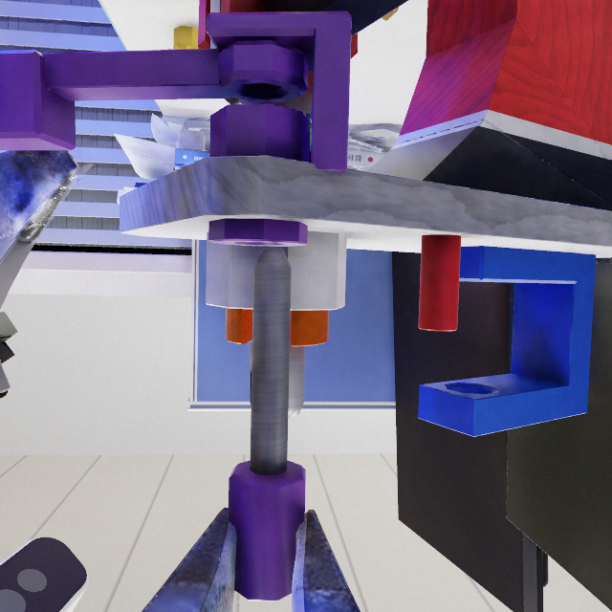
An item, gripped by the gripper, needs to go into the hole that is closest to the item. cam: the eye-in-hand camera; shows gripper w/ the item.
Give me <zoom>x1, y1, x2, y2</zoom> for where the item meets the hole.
<zoom>140, 170, 370, 400</zoom>
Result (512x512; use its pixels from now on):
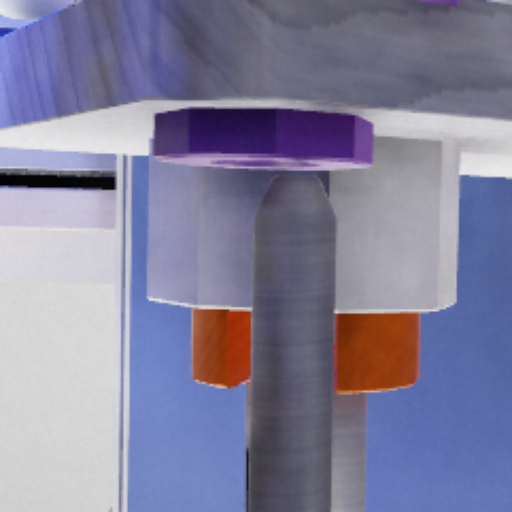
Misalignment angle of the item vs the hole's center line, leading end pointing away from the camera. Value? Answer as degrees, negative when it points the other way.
1
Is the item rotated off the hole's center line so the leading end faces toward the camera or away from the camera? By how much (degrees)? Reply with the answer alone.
Away, 1°
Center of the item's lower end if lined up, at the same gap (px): (264, 177)
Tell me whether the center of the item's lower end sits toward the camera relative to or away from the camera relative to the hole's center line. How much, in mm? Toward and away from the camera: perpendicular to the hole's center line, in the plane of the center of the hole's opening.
Can't tell exactly from this view: probably between 13.0 mm toward and 1.0 mm away. A closer look or another angle would help.
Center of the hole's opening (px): (264, 163)
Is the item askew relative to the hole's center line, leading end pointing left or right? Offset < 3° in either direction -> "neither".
neither
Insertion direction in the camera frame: [0.03, -1.00, -0.06]
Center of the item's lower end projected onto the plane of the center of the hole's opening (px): (296, 160)
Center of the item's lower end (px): (296, 175)
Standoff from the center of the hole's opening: 1.2 mm
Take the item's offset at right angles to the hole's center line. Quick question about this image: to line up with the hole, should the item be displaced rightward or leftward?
It should be displaced leftward.
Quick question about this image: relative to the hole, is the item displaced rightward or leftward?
It's displaced rightward.
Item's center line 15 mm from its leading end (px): (292, 355)
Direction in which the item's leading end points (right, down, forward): [0.02, -1.00, -0.04]
